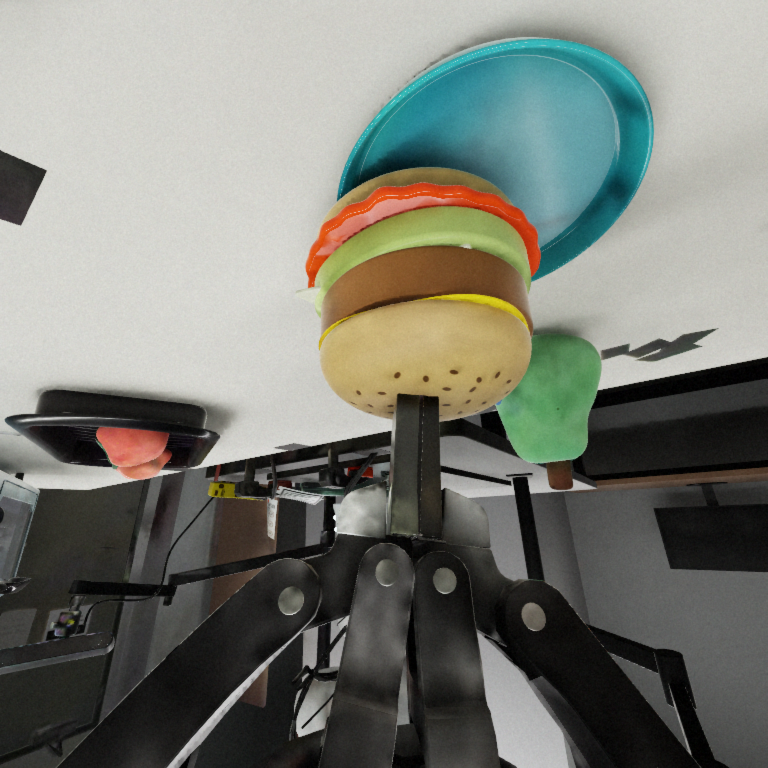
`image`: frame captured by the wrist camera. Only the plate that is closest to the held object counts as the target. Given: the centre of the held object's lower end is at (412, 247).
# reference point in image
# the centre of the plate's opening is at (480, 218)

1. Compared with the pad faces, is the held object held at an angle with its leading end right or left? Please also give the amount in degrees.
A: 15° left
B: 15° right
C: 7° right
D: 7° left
D

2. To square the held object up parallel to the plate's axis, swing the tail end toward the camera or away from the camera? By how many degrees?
Toward, 3°

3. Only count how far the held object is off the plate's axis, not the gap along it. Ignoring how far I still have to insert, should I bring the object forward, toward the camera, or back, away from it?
I should bring it forward.

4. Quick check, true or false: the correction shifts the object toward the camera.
True

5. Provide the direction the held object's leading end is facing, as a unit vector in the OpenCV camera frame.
[-0.04, -0.95, 0.30]

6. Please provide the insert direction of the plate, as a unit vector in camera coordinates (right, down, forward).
[-0.03, -0.93, 0.35]

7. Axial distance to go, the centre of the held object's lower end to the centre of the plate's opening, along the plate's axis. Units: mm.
4.5 mm

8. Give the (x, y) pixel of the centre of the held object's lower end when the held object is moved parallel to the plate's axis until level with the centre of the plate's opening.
(412, 237)
